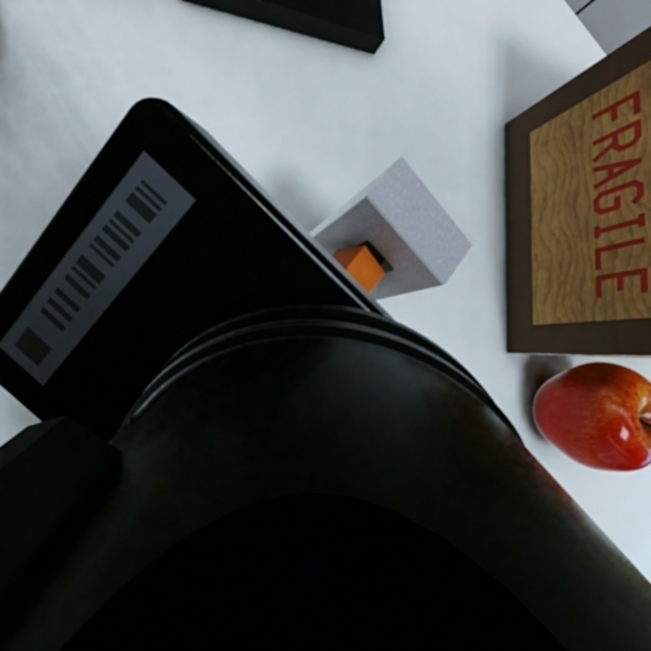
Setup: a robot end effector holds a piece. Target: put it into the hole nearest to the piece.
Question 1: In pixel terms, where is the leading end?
(361, 260)
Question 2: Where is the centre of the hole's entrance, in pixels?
(368, 260)
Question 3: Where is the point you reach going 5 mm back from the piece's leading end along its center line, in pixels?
(354, 268)
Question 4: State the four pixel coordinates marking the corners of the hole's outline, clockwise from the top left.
(344, 252), (368, 239), (395, 269), (368, 278)
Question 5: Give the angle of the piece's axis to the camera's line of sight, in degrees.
62.0
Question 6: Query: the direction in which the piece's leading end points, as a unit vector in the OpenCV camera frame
[0.60, -0.75, 0.28]
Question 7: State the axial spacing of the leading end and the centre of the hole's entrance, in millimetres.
2.3
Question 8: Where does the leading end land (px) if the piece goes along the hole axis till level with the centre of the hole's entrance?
(364, 256)
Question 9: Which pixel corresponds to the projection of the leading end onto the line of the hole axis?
(365, 264)
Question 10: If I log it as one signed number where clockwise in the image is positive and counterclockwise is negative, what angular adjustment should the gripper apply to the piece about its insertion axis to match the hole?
-11.9°
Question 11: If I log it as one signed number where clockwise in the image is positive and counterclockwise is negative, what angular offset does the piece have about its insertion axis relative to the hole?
11.9°
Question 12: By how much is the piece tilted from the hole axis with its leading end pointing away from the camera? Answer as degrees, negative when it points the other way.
-1.9
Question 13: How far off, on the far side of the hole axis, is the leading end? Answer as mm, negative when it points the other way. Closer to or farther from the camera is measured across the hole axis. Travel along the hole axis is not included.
-0.5
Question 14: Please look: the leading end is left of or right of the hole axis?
left
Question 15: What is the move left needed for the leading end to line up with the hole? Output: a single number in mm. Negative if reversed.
-2.4
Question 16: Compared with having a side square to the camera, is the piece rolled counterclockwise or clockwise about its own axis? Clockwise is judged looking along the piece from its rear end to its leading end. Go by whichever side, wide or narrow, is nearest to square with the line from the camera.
clockwise
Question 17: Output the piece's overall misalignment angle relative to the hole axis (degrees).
1.9
